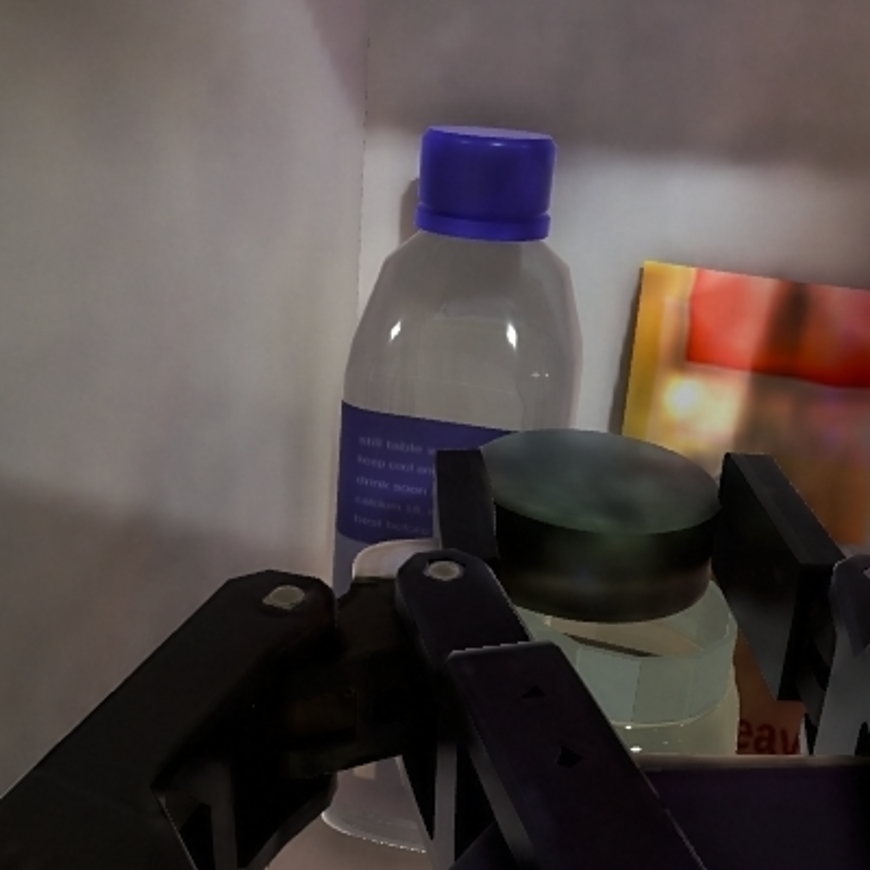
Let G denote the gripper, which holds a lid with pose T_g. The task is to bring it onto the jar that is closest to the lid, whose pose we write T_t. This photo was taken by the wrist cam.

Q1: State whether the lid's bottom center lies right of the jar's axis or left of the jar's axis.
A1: left
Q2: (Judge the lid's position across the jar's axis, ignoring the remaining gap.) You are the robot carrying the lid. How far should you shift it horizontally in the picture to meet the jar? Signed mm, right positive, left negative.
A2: +8.7 mm
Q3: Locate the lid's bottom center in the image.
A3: (580, 557)
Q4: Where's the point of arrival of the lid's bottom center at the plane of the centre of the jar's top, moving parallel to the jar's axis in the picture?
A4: (576, 588)
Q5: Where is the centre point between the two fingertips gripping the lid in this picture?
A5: (595, 507)
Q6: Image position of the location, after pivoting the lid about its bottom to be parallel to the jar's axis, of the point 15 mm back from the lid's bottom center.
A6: (590, 478)
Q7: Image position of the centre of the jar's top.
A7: (625, 599)
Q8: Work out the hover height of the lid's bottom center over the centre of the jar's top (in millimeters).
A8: 6.1 mm
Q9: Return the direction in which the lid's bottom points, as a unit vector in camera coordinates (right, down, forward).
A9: [-0.08, 0.94, 0.34]
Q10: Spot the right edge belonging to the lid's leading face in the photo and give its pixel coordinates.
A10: (711, 578)
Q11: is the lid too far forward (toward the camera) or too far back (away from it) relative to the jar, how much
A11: too far back, 1.2 mm
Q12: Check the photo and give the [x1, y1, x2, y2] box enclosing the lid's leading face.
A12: [454, 504, 709, 623]
